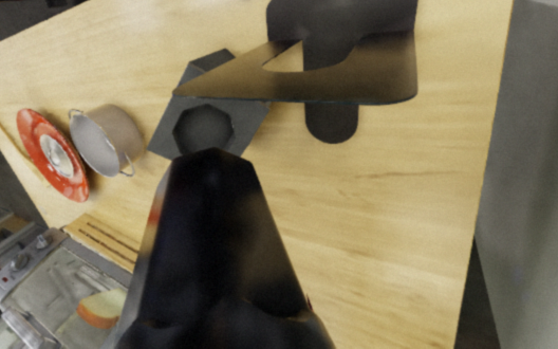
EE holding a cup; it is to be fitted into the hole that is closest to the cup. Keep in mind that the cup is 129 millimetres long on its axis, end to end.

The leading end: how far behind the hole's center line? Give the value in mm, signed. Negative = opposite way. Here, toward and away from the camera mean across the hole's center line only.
-9
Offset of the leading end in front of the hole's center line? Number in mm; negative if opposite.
9
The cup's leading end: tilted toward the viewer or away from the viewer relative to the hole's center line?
toward
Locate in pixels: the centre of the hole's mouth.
x=204, y=134
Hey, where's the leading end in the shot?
x=209, y=187
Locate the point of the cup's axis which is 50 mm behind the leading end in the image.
x=214, y=277
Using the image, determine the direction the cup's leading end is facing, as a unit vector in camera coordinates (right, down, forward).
[-0.10, -0.54, 0.84]
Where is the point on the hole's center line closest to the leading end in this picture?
x=207, y=201
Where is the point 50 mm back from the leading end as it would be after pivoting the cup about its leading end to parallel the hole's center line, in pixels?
x=213, y=260
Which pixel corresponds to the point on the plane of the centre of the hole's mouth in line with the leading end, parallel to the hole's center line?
x=205, y=125
